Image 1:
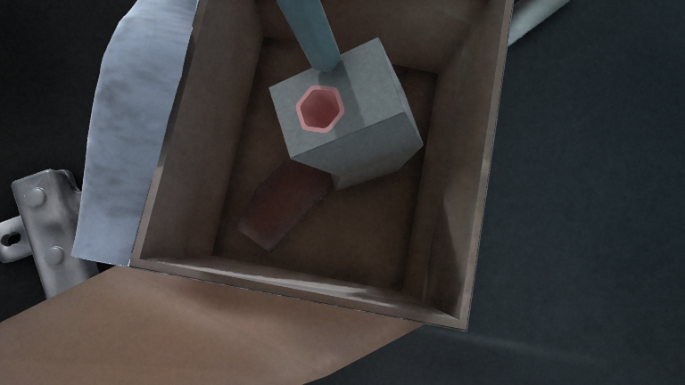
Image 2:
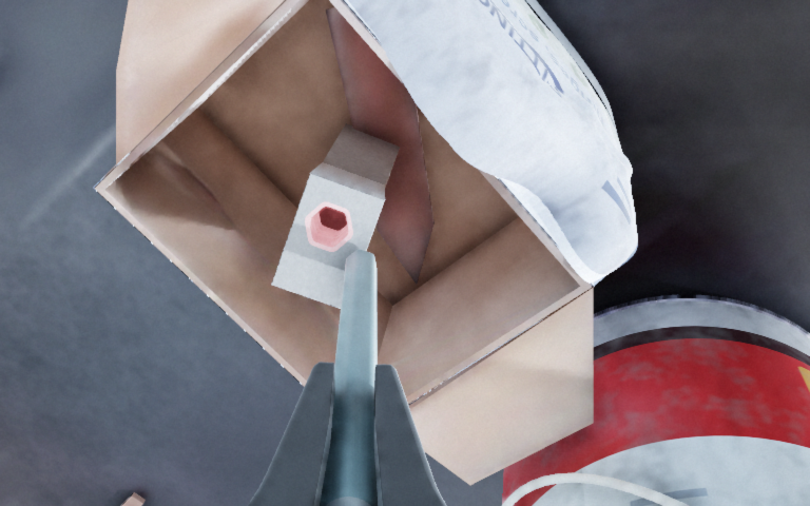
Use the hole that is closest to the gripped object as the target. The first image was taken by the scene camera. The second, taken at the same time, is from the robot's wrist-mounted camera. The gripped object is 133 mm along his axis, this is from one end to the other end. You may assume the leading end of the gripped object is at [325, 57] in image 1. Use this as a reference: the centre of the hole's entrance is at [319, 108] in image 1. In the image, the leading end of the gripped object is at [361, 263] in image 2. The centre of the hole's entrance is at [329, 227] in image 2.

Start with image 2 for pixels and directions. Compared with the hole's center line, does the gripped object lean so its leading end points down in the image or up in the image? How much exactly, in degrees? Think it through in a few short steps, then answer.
Leading end at [361, 263]
50 mm back along its center line: [357, 337]
If it were straight, that would be at [355, 305]
The difference has a component of 32.4 px down in the image
At about 4.51 px/mm, that's 32.4 / 4.51 = 7.2 mm
Its tail end leans asin(7.2 / 50) = 8° that way, so its leading end points up in the image
Final answer: 8° up

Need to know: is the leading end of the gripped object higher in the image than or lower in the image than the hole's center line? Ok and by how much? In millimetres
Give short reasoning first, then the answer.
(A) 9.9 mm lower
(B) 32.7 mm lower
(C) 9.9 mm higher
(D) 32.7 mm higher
Leading end at [361, 263], hole at [329, 227]
Gap along the axis ≈ 2.0 mm
Pushed straight in, it lands at [361, 262]
Its miss has a component of 35.4 px down in the image
Scale that way ≈ 3.59 px/mm
Offset = 35.4 / 3.59 = 9.9 mm
Final answer: A
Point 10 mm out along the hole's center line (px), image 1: [305, 97]
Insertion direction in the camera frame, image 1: [0.29, 0.07, 0.96]
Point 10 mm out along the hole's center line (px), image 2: [326, 232]
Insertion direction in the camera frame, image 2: [-0.03, -0.17, 0.99]
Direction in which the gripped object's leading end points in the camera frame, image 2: [-0.03, -0.31, 0.95]
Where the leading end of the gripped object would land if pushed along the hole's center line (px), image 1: [327, 60]

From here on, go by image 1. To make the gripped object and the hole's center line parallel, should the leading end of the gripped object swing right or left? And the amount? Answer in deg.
6° right

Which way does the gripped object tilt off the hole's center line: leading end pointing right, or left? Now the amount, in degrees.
6° left
